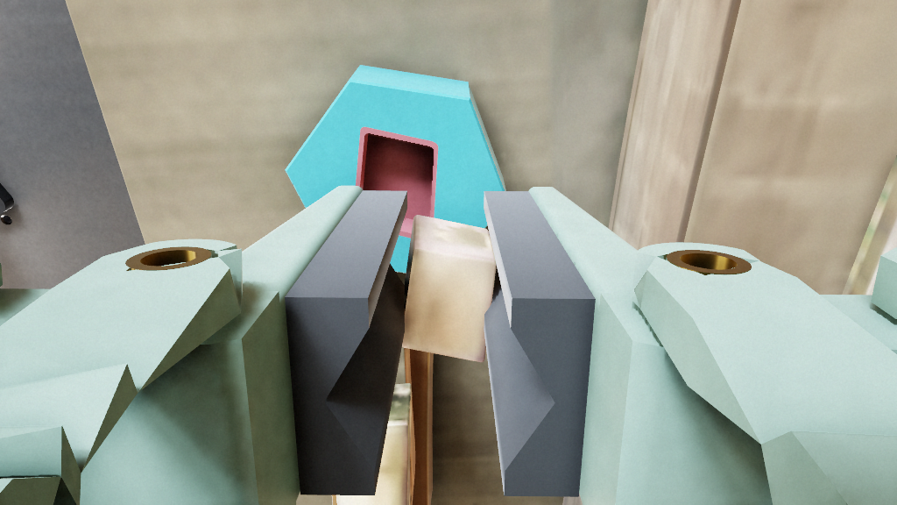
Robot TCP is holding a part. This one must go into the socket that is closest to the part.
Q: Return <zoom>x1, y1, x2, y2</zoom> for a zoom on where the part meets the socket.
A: <zoom>270, 20, 620, 370</zoom>
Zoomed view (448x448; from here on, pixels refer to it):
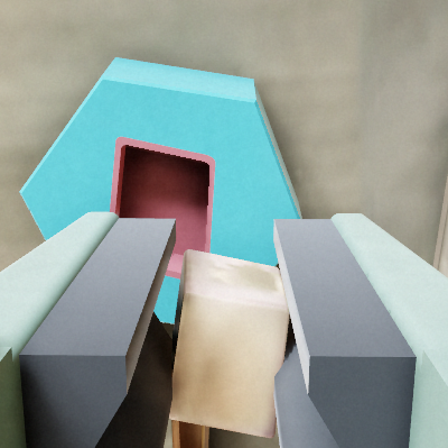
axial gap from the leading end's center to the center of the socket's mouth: 29.3 mm
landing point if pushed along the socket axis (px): (228,239)
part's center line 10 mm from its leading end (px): (227,359)
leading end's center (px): (228,321)
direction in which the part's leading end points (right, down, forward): [0.01, -0.45, 0.89]
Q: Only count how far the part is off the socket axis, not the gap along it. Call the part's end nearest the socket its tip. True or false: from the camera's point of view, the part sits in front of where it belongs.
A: False
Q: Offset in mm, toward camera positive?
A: -3.4 mm
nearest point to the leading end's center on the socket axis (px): (147,291)
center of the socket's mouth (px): (164,214)
